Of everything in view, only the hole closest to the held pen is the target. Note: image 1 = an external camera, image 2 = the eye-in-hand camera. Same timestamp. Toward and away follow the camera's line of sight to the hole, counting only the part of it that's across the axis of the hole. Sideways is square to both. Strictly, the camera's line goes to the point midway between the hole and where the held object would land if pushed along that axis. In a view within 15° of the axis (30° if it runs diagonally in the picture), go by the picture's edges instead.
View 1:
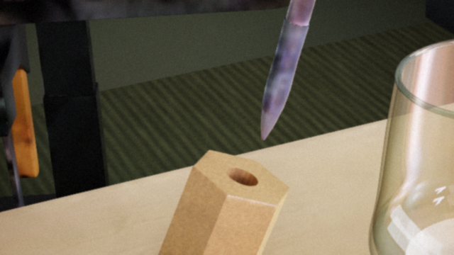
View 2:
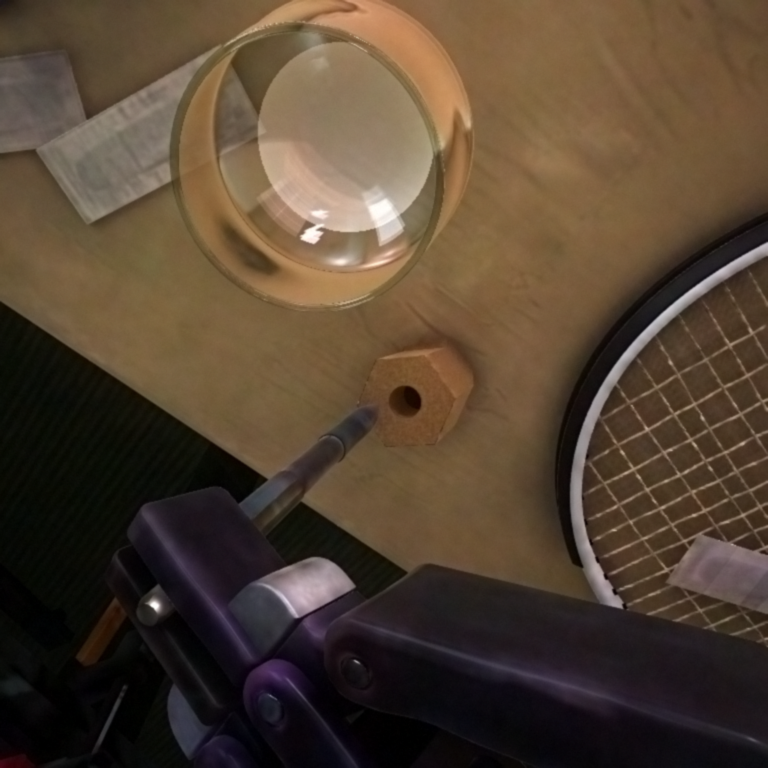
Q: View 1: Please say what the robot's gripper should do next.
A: Swing the held pen's tail end 6 degrees right, pivoting on its leading end. Shift the held pen 0.19 cm left and 0.62 cm closer to the camera. Then push it straight in.
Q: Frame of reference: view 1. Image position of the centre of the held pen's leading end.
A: (263, 139)
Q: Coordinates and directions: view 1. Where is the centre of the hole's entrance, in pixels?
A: (242, 176)
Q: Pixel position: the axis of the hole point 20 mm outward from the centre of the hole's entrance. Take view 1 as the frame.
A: (259, 133)
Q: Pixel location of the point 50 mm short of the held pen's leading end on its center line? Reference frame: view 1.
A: (296, 22)
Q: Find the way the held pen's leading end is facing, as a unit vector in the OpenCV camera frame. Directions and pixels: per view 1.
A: [-0.25, 0.90, 0.37]
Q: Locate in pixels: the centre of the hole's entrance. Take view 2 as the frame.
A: (404, 402)
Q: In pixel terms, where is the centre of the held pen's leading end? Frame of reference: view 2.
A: (377, 406)
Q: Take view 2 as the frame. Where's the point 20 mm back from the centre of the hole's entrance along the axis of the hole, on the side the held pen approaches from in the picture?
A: (390, 410)
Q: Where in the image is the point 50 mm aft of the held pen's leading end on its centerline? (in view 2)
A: (331, 448)
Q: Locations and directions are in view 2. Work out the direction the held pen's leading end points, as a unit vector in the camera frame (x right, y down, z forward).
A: [0.28, -0.23, 0.93]
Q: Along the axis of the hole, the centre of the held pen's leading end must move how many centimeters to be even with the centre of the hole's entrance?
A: 1.58 cm
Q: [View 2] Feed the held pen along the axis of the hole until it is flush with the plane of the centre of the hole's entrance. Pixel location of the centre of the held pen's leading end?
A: (389, 400)
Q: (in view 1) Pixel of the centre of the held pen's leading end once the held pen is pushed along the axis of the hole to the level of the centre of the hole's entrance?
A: (249, 172)
